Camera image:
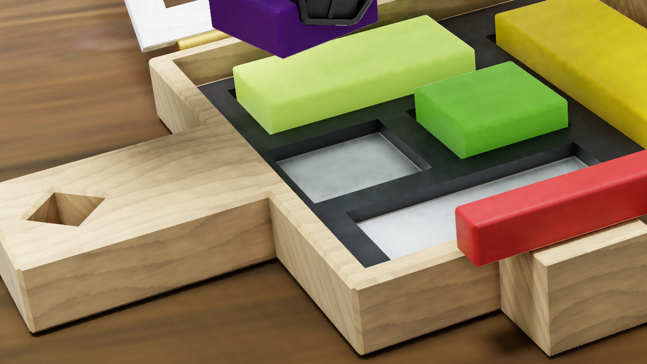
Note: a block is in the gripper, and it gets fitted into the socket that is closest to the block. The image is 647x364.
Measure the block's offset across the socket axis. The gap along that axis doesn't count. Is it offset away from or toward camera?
Away
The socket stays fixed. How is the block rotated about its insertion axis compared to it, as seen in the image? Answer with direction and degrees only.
counterclockwise 15 degrees
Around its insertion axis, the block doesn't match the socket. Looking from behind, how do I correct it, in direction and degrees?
Clockwise by 15°
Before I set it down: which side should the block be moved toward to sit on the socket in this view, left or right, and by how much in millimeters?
Right, 9 millimeters
